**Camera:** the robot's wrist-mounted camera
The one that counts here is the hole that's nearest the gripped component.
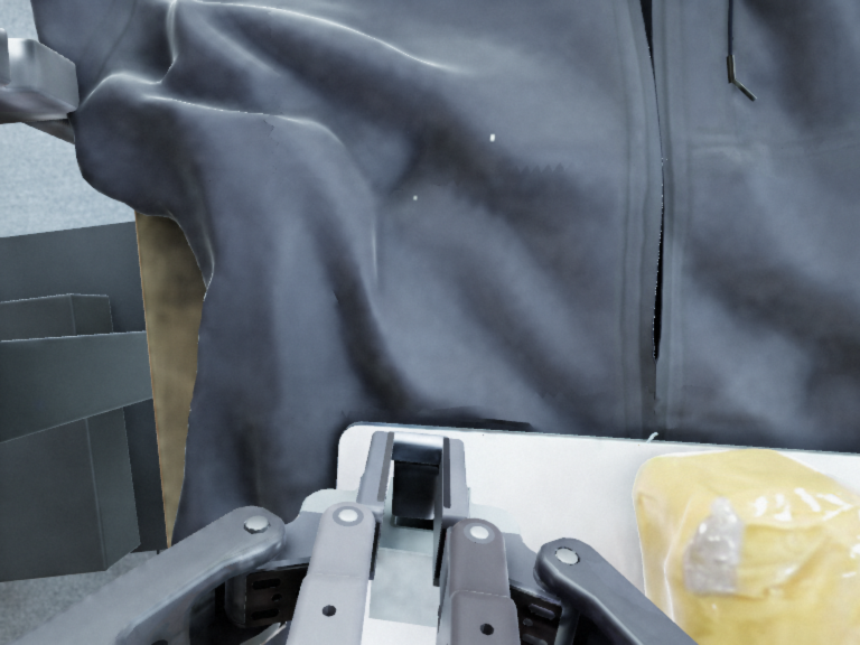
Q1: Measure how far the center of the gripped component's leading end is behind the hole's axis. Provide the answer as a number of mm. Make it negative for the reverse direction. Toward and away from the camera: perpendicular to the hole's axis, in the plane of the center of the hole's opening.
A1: -0.1
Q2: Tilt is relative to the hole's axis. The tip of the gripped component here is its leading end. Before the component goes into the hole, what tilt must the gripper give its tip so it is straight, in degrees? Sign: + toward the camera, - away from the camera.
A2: -2.1°
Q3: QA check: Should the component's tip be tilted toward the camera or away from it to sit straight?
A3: The tip should be tilted 2.1° away from the camera.
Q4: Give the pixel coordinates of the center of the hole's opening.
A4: [419, 517]
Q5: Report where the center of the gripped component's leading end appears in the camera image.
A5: [413, 511]
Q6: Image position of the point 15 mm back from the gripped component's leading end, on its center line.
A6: [416, 468]
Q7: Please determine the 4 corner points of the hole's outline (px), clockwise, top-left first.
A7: [398, 503], [444, 509], [442, 531], [393, 525]
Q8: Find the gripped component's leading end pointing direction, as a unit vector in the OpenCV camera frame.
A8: [-0.08, 0.94, 0.34]
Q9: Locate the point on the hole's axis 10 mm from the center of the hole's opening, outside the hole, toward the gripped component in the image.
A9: [422, 489]
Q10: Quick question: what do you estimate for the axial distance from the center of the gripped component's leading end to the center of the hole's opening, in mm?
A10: 2.1 mm
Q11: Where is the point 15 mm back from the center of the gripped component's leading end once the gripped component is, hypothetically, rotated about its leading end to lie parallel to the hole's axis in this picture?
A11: [417, 469]
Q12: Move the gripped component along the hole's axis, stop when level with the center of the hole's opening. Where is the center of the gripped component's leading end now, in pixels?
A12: [412, 516]
